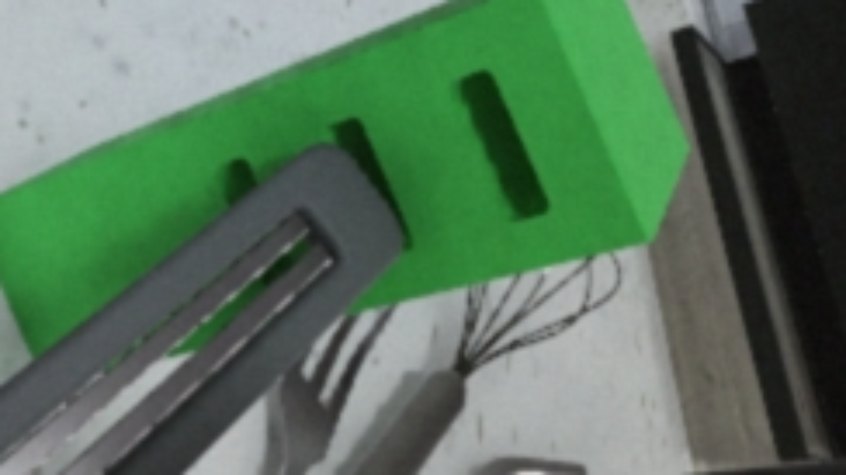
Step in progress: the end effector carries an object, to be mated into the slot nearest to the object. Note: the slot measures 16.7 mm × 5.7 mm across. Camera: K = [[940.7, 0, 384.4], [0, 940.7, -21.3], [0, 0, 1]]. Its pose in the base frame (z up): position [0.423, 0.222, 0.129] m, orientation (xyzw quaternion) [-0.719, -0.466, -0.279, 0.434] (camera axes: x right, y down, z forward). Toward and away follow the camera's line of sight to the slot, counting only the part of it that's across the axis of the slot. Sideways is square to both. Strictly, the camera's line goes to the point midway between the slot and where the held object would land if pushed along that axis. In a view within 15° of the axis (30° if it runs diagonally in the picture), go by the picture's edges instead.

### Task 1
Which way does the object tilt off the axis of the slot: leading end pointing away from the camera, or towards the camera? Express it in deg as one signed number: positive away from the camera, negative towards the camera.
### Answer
-20
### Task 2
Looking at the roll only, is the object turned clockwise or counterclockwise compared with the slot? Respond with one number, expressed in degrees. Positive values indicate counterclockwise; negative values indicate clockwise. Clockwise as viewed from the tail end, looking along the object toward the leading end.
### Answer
14
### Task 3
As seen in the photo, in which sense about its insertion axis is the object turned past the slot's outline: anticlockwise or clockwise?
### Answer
anticlockwise
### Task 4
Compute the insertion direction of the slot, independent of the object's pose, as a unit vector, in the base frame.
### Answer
[0.00, 1.00, 0.00]
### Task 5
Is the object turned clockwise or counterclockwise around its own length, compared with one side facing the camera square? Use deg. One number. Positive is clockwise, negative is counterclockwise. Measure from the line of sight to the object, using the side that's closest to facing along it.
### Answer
6
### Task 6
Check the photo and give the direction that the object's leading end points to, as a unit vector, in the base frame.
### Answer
[-0.12, 0.94, 0.32]
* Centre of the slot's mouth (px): (367, 188)
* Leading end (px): (365, 190)
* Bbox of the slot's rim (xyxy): [319, 114, 417, 259]
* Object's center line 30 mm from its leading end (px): (162, 369)
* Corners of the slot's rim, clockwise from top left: (319, 129), (358, 114), (417, 248), (376, 259)
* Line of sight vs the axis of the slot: 35°
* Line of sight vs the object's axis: 56°
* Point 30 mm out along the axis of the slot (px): (216, 319)
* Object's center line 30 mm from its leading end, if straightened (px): (210, 324)
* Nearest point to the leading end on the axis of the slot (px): (363, 191)
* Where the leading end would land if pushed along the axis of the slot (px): (369, 186)
